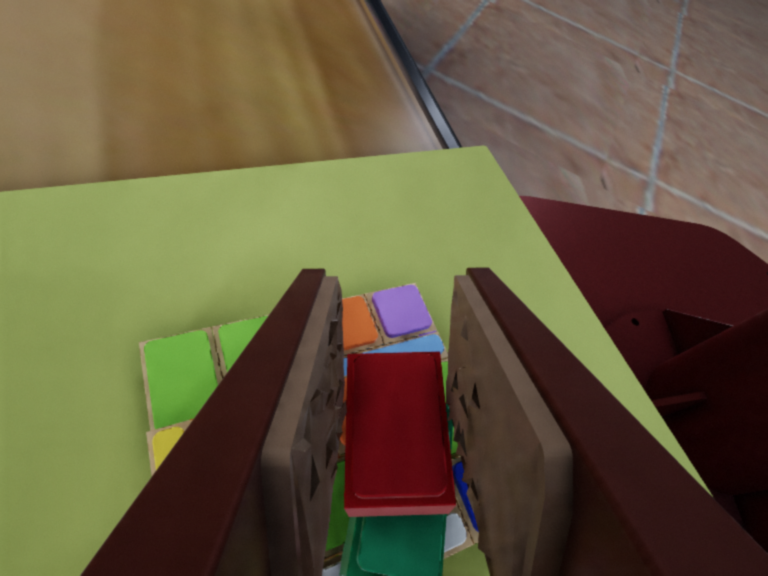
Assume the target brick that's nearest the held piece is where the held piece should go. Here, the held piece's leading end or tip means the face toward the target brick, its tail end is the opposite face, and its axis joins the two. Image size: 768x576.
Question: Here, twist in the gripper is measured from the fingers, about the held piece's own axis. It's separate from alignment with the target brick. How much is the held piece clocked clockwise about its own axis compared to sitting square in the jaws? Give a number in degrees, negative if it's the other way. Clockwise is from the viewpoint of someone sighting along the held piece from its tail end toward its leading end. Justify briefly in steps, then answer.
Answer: Across its leading end, its midline runs from [350, 440] to [441, 437]
Square in the fingers, that would run from [350, 439] to [441, 438]
So it's rolled about 1° counterclockwise
Answer: -1

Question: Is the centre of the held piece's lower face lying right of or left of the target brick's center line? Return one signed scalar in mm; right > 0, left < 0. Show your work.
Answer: Leading end at [395, 438], target brick at [410, 478]
Gap along the axis ≈ 4.5 mm
Pushed straight on, it lands at [389, 444]
Its miss has a component of 19.6 px left
Scale that way ≈ 5.42 px/mm
Offset = 19.6 / 5.42 = 3.6 mm
Answer: -3.6

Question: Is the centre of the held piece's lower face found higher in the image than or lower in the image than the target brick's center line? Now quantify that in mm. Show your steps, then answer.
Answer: Leading end at [395, 438], target brick at [410, 478]
Gap along the axis ≈ 4.5 mm
Pushed straight on, it lands at [389, 444]
Its miss has a component of 32.5 px up in the image
Scale that way ≈ 5.88 px/mm
Offset = 32.5 / 5.88 = 5.5 mm
Answer: Higher, 5.5 mm

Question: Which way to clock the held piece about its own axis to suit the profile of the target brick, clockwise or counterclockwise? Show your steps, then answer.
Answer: Across its leading end, its midline runs from [350, 440] to [441, 437]
Matched to the target brick, that would run from [351, 431] to [441, 446]
So it's rolled about 11° counterclockwise
Answer: Clockwise

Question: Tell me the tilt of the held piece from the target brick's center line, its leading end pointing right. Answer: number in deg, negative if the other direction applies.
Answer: 13

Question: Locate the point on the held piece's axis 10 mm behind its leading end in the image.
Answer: [396, 421]

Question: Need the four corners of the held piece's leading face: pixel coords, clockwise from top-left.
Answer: [351, 375], [435, 373], [448, 514], [348, 516]

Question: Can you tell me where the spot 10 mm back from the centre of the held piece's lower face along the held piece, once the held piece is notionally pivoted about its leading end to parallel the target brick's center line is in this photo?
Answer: [411, 423]
